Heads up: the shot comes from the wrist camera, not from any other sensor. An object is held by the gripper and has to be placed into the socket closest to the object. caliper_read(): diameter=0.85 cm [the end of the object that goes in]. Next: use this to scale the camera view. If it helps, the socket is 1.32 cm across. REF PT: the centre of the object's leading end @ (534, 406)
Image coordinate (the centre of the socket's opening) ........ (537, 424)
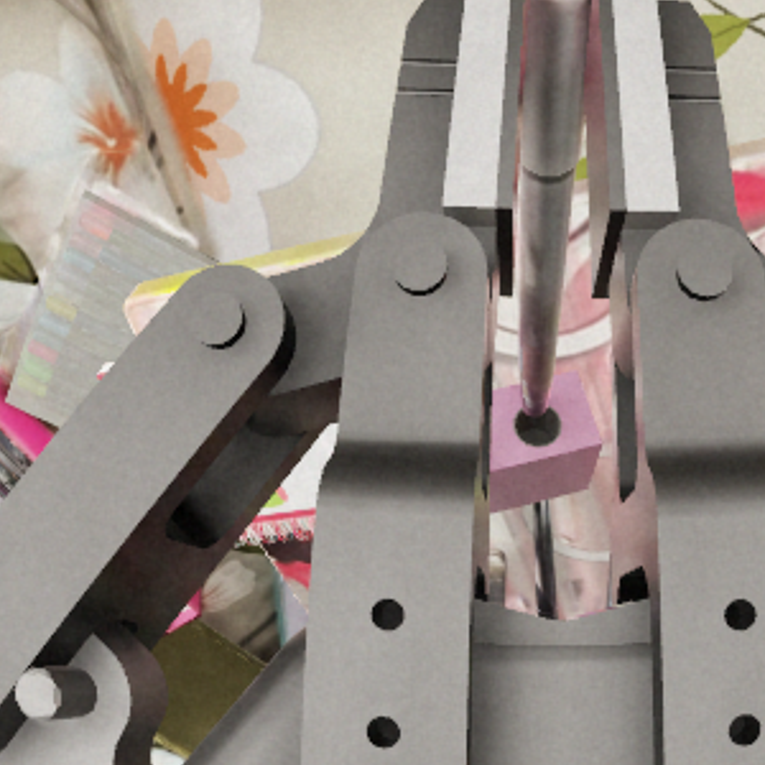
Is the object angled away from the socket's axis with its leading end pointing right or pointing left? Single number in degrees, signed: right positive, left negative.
+1.2
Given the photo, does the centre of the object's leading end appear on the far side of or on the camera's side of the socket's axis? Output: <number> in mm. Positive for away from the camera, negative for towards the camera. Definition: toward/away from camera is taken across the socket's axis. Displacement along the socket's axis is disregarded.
+1
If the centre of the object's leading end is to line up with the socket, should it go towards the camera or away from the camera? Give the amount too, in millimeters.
1 mm towards
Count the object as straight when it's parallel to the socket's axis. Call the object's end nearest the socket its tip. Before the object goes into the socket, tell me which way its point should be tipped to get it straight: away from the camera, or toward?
Toward
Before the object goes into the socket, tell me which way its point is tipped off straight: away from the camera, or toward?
Away
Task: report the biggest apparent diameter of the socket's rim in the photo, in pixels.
45
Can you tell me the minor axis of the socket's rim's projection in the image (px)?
41
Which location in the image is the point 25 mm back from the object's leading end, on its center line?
(536, 374)
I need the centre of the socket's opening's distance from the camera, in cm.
24.8 cm
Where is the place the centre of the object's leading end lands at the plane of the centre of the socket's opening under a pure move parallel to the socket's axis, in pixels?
(532, 421)
